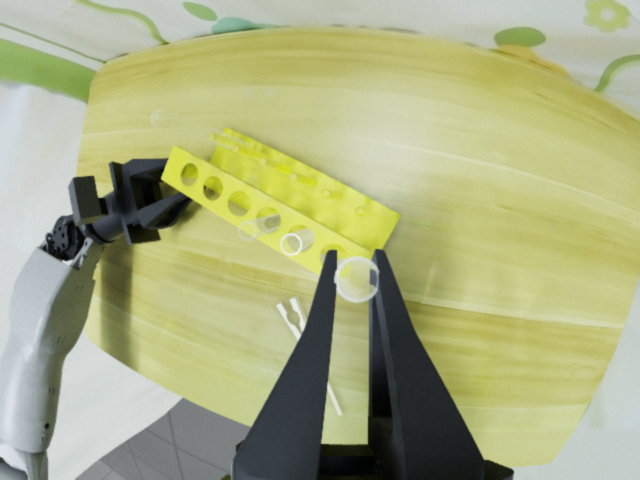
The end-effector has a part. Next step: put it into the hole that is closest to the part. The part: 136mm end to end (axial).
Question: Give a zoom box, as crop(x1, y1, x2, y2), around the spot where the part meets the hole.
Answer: crop(300, 220, 400, 320)
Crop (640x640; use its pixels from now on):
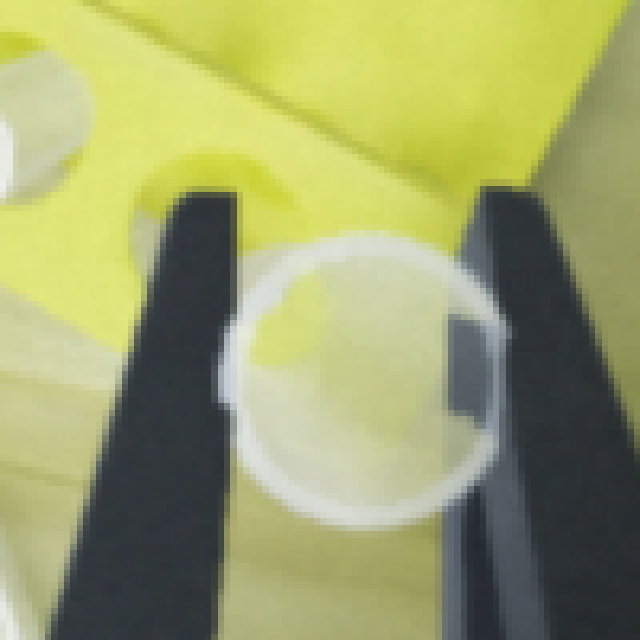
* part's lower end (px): (269, 306)
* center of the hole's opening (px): (215, 242)
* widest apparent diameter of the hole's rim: 180 px
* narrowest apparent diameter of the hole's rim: 174 px
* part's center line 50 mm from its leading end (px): (289, 320)
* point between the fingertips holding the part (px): (347, 230)
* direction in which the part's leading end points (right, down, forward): [0.04, 0.07, 1.00]
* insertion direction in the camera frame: [0.21, -0.12, 0.97]
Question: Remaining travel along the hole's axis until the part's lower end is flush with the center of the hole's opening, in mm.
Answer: Hard to tell when looking along the axis: about 4 to 28 mm. A side view would settle it.
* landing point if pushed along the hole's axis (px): (278, 292)
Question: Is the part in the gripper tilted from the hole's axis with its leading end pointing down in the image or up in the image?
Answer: down
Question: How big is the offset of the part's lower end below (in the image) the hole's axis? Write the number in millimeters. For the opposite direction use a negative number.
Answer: 6.2
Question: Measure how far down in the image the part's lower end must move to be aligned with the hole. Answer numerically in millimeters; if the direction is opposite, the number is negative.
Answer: -6.2
